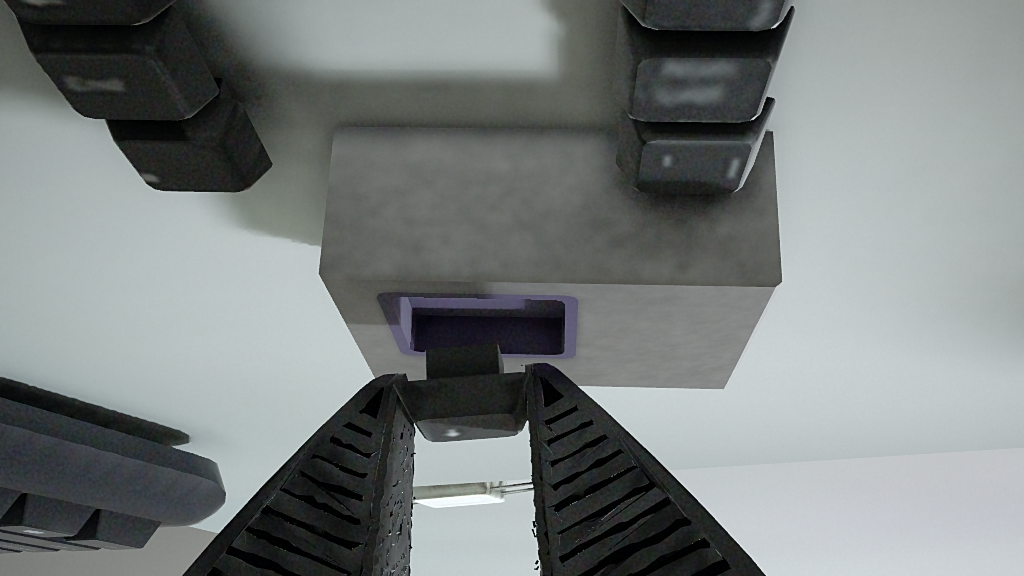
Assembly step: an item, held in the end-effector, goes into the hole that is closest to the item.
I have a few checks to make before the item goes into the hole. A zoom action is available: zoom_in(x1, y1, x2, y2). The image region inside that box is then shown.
zoom_in(270, 170, 650, 550)
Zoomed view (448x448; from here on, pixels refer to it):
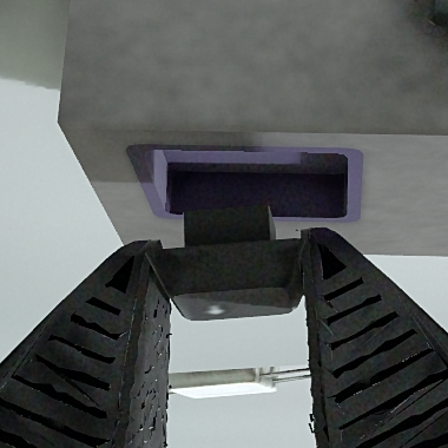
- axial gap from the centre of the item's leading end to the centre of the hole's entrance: 5.5 mm
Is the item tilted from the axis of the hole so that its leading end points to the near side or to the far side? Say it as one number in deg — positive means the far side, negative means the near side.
0
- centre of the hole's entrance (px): (250, 186)
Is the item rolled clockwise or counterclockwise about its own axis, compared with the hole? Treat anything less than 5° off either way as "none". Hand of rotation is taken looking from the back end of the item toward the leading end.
none
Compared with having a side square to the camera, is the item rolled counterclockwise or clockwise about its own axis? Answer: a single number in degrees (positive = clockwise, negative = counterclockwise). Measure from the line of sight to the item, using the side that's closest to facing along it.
-6
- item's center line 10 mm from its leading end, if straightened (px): (226, 303)
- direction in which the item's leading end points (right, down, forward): [-0.06, -0.93, 0.35]
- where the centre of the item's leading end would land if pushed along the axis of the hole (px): (232, 177)
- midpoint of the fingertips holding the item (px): (232, 248)
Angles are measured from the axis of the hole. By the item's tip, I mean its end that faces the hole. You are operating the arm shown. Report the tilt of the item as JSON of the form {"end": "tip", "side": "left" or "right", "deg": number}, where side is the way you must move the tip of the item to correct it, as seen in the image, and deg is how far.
{"end": "tip", "side": "right", "deg": 6}
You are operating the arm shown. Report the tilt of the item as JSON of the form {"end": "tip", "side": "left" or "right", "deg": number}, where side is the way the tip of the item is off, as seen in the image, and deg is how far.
{"end": "tip", "side": "left", "deg": 6}
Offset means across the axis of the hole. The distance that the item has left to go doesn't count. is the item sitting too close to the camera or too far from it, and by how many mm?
too close to the camera, 2.9 mm
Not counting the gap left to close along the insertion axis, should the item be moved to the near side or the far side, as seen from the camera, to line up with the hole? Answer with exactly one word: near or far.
far
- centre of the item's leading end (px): (230, 220)
